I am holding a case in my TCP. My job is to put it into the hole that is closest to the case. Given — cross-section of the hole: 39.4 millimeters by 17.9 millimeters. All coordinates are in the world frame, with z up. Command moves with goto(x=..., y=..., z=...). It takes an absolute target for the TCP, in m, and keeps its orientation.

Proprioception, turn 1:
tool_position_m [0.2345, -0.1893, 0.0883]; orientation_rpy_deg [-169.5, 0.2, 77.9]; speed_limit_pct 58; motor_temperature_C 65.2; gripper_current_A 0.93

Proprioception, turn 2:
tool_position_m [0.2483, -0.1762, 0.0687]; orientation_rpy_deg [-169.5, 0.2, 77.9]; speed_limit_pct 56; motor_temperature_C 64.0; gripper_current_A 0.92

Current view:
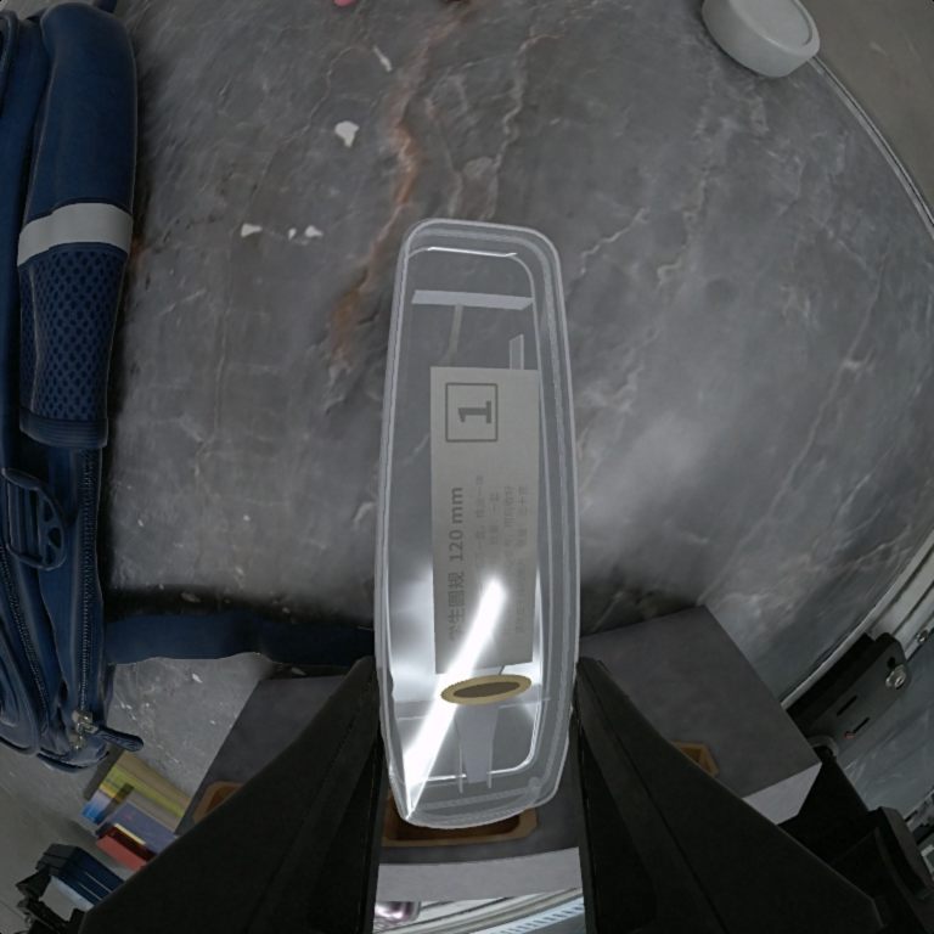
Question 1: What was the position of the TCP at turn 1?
[0.2345, -0.1893, 0.0883]
